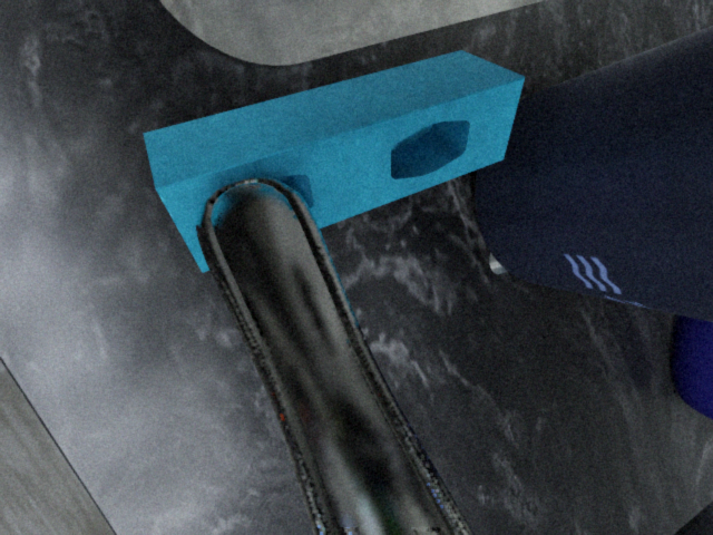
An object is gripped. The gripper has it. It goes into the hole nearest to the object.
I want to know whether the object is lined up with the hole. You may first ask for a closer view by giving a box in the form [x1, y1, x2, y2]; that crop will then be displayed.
[60, 30, 500, 470]
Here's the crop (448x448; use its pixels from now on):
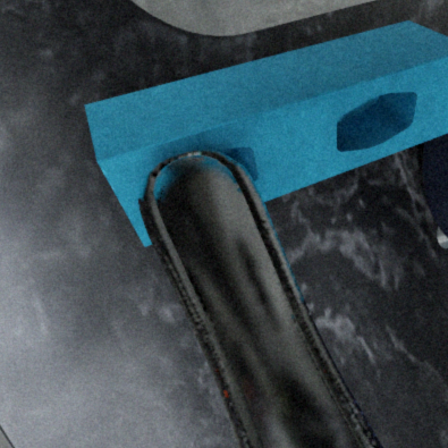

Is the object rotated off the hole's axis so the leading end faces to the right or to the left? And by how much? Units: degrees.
0.8° right

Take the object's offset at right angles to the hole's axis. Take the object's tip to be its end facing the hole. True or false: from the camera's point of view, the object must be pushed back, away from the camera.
True

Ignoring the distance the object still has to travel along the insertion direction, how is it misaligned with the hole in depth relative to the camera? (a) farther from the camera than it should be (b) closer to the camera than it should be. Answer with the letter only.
b

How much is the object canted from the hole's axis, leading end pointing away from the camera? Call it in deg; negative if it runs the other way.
12.4
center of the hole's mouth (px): (206,180)
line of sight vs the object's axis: 20.7°
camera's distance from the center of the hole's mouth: 9.5 cm
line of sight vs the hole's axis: 36.2°
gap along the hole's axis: 2.7 mm
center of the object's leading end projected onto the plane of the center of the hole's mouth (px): (181,160)
